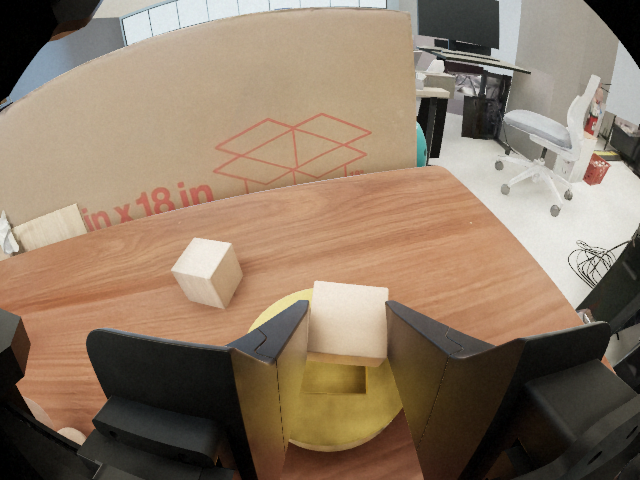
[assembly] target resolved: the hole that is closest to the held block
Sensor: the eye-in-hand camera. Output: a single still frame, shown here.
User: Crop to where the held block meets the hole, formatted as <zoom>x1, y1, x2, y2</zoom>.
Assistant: <zoom>210, 260, 420, 470</zoom>
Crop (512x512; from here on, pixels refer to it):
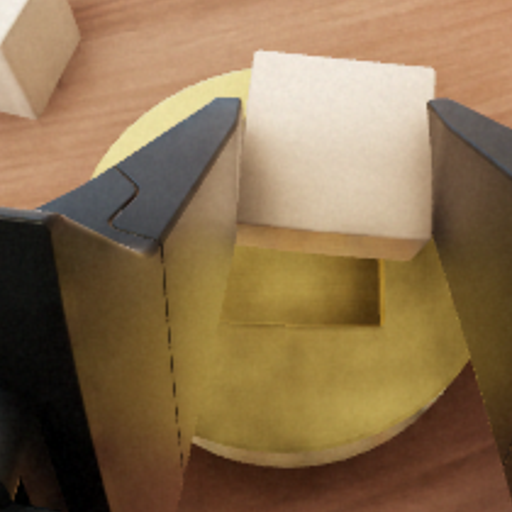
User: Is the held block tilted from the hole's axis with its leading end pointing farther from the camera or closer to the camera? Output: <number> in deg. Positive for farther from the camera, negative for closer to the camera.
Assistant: +11
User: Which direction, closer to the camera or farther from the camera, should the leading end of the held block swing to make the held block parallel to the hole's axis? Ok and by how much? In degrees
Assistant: 11 degrees closer
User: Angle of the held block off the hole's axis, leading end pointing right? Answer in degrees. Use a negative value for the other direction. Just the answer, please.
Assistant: -3
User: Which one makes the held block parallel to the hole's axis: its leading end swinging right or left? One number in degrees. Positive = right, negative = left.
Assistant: +3
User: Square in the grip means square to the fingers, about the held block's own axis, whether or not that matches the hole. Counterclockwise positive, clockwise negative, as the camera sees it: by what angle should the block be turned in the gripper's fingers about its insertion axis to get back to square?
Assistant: 6°
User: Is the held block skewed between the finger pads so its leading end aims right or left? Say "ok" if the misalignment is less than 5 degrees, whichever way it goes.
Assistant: ok
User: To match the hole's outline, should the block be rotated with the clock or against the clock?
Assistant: against
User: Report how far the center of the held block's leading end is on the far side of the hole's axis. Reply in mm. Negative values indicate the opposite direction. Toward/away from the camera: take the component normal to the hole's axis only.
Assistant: +7.2
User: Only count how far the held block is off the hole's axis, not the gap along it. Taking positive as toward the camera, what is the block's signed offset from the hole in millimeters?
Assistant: -7.2 mm
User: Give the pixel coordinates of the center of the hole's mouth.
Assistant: [284, 234]
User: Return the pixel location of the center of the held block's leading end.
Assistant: [330, 174]
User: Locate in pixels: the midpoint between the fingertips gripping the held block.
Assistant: [321, 131]
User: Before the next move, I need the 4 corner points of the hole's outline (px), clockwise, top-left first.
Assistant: [198, 150], [380, 154], [385, 326], [175, 319]
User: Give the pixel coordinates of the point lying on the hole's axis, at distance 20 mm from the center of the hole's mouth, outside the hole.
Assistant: [280, 181]
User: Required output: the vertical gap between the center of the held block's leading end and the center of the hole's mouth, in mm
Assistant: 8.9
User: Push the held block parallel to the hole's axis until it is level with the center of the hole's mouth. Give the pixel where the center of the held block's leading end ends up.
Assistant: [329, 197]
